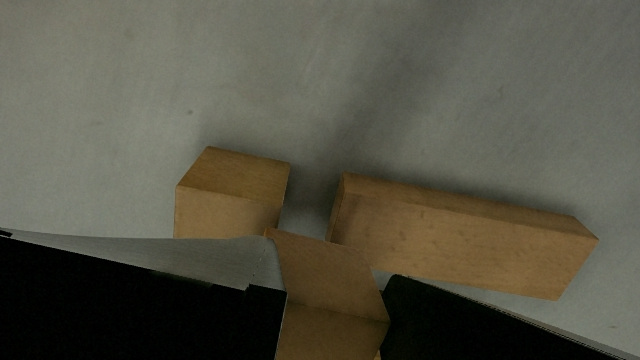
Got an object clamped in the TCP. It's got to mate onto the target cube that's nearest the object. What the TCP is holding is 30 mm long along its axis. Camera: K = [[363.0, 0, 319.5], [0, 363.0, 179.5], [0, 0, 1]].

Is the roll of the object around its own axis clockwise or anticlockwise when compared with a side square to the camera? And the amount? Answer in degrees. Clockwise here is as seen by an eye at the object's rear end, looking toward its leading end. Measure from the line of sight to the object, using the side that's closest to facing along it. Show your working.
Across its leading end, its midline runs from (252,269) to (347,290)
Square to the camera, that would run from (251,284) to (350,275)
So it's rolled about 21° clockwise
Final answer: Clockwise, 21°
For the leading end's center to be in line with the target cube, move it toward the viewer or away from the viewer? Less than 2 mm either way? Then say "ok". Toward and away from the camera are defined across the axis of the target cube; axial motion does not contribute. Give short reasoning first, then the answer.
Leading end at (301,280), target cube at (223,238)
Gap along the axis ≈ 4.7 mm
Pushed straight on, it lands at (302,269)
Its miss has a component of 13.6 px away from the viewer
Scale that way ≈ 2.59 px/mm
Offset = 13.6 / 2.59 = 5.3 mm
Final answer: Toward
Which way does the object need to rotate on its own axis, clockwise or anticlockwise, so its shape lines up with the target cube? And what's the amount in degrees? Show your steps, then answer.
Across its leading end, its midline runs from (252,269) to (347,290)
Matched to the target cube, that would run from (251,273) to (349,286)
So it's rolled about 6° clockwise
Final answer: Anticlockwise, 6°
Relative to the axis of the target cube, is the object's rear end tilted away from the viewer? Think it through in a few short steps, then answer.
Leading end at (301,280)
20 mm back along its center line: (304,329)
If it were straight, that would be at (296,336)
The difference has a component of 8.1 px toward the viewer
At about 2.84 px/mm, that's 8.1 / 2.84 = 2.9 mm
Its rear end leans asin(2.9 / 20) = 8° that way, so its leading end points away from the viewer
Final answer: No
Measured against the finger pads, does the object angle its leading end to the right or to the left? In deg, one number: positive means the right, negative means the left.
-4
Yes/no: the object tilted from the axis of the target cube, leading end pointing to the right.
No
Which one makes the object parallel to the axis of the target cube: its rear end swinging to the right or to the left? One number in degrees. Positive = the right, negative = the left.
-4
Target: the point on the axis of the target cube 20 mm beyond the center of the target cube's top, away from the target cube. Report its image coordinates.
(203,287)
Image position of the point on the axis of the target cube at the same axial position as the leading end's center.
(219,248)
